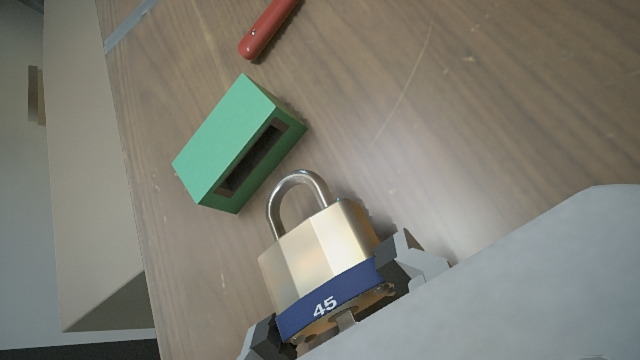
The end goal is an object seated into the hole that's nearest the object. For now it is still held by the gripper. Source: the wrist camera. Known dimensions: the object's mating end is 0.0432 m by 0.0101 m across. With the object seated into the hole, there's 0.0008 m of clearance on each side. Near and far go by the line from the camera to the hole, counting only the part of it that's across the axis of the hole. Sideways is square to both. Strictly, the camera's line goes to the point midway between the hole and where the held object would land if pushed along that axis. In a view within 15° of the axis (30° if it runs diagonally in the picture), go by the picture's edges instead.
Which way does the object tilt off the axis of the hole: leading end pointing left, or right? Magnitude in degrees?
14 degrees right
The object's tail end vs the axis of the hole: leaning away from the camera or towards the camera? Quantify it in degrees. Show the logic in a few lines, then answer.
If it were straight, the object would be seen about 53° from end-on
It's seen about 57° from end-on
Its tail end leans 57 - 53 = 4° away from the camera, so its leading end points towards the camera
Final answer: 4 degrees away
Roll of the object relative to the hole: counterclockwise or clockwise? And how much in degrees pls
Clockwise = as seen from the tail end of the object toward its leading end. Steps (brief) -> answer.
Across its leading end, its midline runs from [273, 185] to [295, 168]
Matched to the hole, that would run from [273, 185] to [295, 168]
So it's rolled about 0°
Final answer: 0 degrees
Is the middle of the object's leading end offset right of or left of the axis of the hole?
right
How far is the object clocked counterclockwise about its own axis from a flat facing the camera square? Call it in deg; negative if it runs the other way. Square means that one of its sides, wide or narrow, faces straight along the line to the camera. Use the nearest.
26
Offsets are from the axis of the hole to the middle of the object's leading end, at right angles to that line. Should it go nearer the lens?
No
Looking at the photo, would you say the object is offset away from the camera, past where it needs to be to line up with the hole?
No
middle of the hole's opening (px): [251, 159]
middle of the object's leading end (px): [284, 176]
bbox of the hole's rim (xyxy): [219, 124, 283, 191]
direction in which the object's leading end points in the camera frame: [-0.38, -0.78, 0.50]
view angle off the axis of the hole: 48 degrees
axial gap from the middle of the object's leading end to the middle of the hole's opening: 29.8 mm
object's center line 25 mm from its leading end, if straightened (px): [312, 210]
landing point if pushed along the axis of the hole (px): [255, 142]
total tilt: 15 degrees
